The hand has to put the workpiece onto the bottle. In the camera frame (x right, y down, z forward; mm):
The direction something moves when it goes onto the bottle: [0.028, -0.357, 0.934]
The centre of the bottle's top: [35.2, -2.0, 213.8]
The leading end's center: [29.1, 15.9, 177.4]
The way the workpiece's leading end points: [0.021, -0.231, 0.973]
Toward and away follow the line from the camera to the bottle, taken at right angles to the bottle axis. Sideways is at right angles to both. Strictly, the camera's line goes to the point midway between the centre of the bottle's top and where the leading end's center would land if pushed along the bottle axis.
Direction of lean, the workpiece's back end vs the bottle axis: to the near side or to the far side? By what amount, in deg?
7.0° to the near side

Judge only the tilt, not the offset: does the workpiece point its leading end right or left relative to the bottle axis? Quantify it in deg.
2.9° left

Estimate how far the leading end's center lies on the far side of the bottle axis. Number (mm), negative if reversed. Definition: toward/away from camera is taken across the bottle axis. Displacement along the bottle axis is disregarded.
1.8

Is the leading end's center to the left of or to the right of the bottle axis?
left
